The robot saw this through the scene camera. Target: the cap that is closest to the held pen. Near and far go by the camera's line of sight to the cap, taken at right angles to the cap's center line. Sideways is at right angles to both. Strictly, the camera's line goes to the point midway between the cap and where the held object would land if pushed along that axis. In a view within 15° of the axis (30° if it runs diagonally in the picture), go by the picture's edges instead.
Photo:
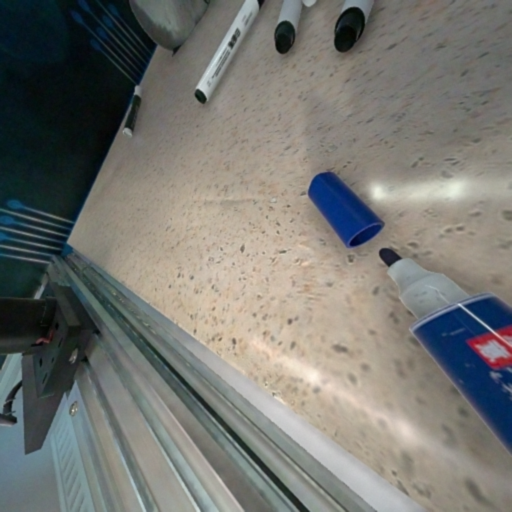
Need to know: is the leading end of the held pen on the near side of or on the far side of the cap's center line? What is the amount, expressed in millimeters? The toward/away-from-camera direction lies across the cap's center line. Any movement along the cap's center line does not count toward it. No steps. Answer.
5.0 mm to the near side
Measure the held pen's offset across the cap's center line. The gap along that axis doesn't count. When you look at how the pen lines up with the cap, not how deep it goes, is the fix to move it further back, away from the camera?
Yes
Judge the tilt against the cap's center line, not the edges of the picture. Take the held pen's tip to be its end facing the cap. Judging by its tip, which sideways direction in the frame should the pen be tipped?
Right
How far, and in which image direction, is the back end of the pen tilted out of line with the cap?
4° to the right
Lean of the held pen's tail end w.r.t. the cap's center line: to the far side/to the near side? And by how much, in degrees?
13° to the near side
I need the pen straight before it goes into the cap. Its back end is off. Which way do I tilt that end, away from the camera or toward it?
Away from the camera.
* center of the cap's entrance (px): (364, 236)
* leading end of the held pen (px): (381, 249)
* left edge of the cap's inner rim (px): (350, 245)
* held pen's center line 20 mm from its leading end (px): (433, 300)
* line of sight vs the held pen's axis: 63°
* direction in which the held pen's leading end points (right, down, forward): [-0.21, -0.70, 0.68]
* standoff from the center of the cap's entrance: 8.7 mm
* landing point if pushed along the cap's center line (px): (364, 230)
